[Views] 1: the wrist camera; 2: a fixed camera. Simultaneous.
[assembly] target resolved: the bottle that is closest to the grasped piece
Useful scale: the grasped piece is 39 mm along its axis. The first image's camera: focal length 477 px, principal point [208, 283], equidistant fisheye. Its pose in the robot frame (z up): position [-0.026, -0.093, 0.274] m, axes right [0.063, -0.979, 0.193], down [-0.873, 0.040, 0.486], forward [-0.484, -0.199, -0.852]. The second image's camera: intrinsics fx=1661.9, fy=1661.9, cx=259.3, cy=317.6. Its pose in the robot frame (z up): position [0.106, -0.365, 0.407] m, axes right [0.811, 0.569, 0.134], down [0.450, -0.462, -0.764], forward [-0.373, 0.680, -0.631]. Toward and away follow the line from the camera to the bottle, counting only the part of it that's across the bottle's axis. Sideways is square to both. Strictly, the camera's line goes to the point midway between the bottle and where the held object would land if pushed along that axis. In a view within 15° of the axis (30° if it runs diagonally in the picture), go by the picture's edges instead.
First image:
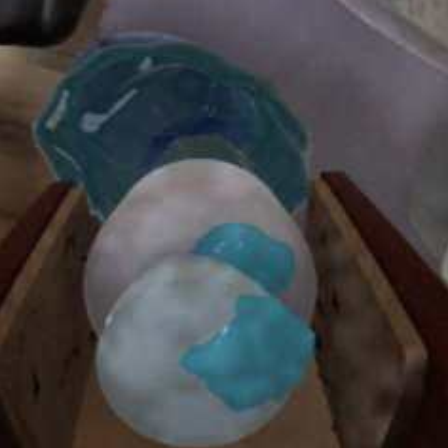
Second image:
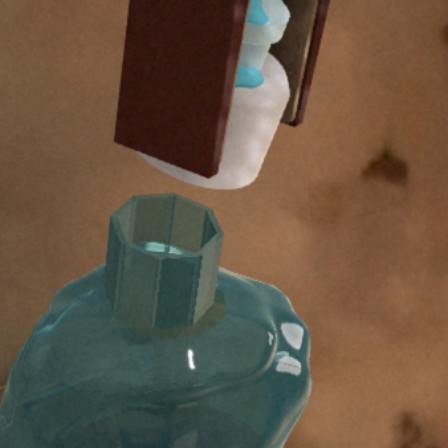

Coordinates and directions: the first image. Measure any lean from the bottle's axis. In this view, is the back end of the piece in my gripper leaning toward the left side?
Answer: Yes

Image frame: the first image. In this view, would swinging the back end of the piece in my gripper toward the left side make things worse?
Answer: Yes

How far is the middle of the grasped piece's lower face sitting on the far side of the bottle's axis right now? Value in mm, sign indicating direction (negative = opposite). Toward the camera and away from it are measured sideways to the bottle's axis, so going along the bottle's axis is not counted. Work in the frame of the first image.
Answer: -3.0

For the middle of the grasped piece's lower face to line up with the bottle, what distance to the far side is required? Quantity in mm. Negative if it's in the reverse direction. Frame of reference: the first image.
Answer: +3.0

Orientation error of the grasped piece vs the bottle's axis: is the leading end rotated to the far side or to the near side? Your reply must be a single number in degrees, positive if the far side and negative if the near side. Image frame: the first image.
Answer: +12

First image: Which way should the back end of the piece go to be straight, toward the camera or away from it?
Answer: Away from the camera, by 12°.

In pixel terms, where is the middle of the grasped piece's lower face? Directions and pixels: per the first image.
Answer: [200, 250]

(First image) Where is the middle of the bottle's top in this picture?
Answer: [217, 211]

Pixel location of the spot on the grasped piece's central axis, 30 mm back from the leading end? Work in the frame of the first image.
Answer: [200, 330]

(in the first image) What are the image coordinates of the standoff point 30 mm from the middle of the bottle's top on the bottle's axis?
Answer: [259, 282]

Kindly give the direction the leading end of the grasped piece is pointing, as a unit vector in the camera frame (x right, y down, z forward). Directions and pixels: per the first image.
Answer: [-0.02, -0.36, 0.93]

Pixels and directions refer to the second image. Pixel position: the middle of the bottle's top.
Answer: [167, 225]

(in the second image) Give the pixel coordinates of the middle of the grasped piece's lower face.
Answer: [192, 147]

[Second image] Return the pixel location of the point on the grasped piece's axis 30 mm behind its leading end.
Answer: [238, 30]

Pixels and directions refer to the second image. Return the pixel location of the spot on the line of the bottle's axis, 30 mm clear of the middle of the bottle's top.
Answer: [181, 112]

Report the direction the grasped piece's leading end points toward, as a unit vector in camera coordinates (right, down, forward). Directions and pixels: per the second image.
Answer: [-0.35, 0.77, 0.54]

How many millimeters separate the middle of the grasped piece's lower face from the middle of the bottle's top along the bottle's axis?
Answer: 17.6 mm

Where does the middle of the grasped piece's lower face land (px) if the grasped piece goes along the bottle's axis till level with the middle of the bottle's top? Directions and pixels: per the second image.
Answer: [184, 211]

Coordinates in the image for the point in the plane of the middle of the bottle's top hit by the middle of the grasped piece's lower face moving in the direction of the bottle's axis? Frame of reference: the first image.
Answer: [184, 213]
